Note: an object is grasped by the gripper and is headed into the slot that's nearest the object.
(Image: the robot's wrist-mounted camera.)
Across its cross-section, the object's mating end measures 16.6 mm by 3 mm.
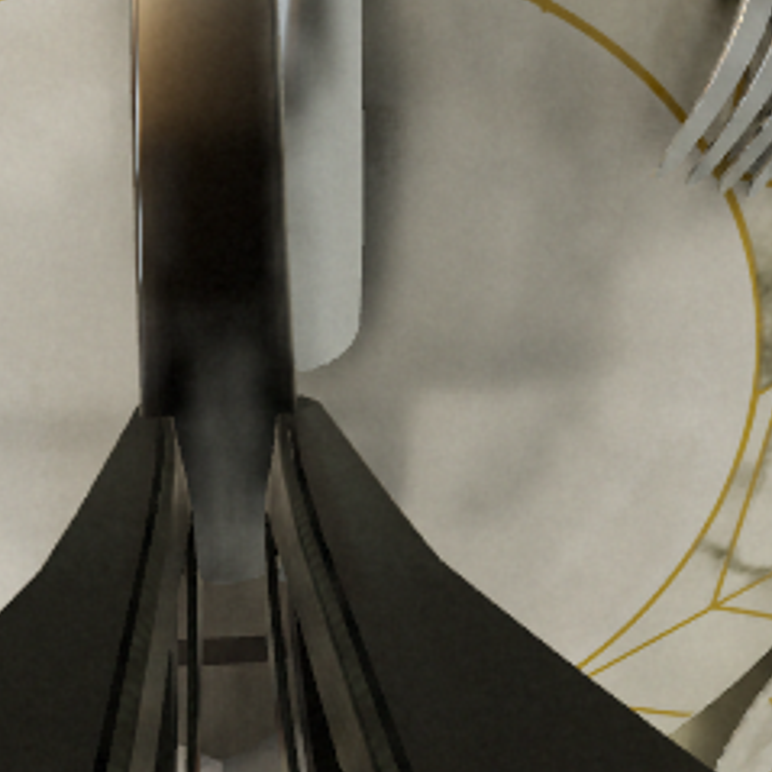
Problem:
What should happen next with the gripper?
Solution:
Tilt the object's back end 3 deg farther from the camera, pivoting on its leading end. Move the object 2 mm left and 1 mm farther from the camera. Then guide it straight in.
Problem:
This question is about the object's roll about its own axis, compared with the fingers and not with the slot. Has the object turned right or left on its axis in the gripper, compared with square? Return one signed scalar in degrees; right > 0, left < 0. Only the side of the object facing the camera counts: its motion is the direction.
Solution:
-1
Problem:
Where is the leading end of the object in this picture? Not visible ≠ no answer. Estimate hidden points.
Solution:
(227, 574)
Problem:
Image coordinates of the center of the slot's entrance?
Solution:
(216, 651)
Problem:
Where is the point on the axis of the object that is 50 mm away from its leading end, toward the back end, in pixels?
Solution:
(207, 190)
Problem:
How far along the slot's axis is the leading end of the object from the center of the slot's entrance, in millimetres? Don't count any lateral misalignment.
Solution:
16 mm
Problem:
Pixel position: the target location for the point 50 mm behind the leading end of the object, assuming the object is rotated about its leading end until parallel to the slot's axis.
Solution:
(204, 179)
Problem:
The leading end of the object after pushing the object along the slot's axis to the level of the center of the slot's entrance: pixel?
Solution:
(232, 655)
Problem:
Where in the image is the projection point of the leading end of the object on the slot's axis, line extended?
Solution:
(209, 569)
